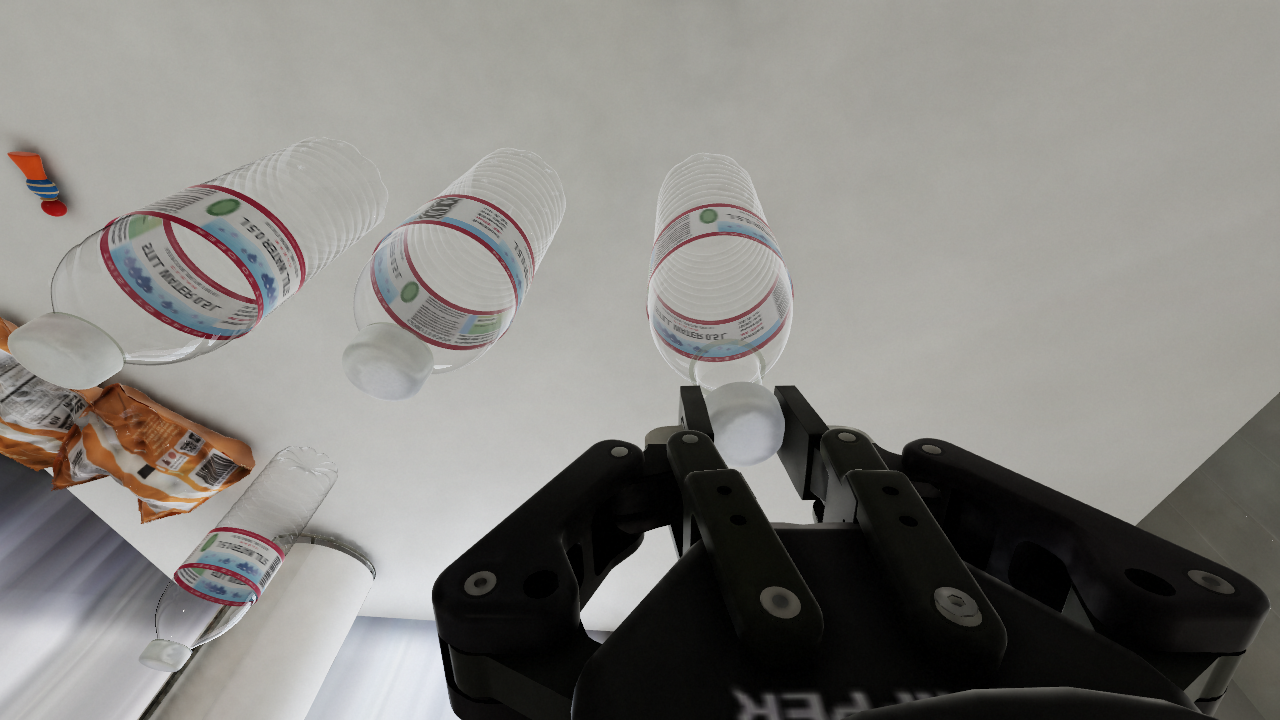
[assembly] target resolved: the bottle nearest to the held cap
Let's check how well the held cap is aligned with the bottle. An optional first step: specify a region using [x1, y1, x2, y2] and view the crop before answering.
[660, 330, 800, 470]
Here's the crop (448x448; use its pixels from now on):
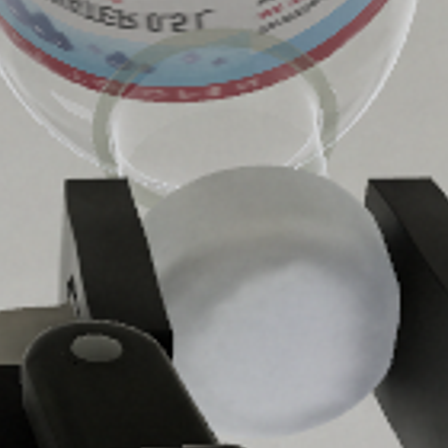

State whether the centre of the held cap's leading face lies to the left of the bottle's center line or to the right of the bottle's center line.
Right

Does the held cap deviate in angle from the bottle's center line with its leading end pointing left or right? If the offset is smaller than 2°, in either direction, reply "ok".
Left

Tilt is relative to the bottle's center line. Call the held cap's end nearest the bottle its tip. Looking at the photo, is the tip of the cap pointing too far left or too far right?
It's pointing too far left.

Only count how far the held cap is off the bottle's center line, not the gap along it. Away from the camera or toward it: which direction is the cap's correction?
Toward the camera.

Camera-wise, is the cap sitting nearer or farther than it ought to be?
farther

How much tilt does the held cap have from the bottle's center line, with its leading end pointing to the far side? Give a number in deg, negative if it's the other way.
7

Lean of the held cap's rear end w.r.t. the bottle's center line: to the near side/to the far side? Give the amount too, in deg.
Near side, 7°

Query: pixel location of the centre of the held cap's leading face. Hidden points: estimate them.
(249, 273)

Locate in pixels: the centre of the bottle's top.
(222, 189)

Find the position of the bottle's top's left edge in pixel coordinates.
(119, 202)

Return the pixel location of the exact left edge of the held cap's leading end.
(118, 295)

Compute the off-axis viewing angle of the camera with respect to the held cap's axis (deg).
38°

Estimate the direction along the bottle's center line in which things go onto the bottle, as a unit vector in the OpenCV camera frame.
[0.05, -0.61, 0.79]

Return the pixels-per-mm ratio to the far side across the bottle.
6.9

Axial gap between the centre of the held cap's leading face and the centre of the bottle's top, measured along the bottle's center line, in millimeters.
7 mm

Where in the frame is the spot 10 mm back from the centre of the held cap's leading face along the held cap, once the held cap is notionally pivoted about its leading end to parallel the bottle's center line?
(260, 342)

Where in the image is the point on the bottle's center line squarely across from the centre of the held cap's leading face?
(229, 235)
